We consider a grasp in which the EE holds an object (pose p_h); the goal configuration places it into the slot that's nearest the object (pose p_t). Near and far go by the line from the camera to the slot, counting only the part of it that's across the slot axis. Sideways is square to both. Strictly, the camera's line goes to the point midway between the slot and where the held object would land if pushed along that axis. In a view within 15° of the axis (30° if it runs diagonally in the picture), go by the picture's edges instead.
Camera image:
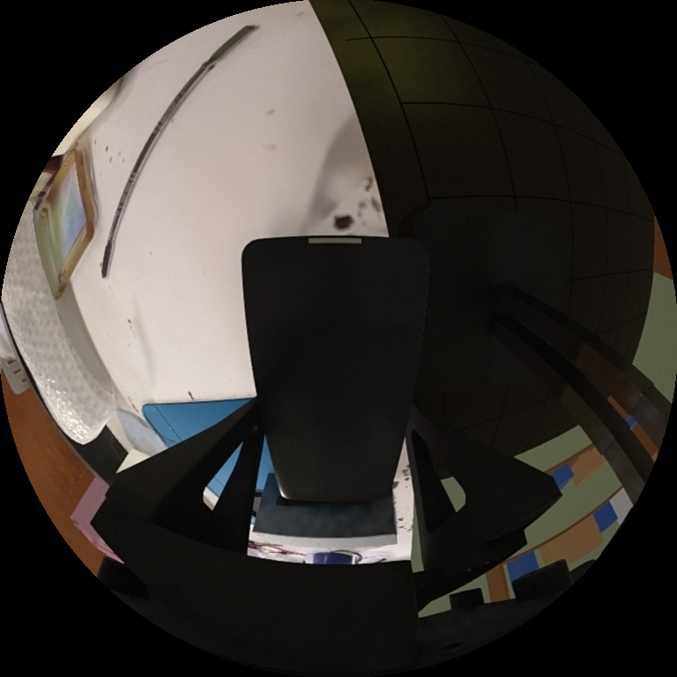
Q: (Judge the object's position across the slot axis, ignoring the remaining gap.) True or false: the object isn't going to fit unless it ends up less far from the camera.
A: False
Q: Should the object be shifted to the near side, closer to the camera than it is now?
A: No
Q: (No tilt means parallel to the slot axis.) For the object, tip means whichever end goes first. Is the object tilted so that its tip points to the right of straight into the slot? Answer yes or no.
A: no
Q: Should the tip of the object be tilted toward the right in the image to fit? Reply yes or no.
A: yes
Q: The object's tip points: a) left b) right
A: a
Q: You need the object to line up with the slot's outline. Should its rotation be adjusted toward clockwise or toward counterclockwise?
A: It should be adjusted toward clockwise.
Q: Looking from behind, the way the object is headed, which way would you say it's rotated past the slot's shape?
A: Counterclockwise.
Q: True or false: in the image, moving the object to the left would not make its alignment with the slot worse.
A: True
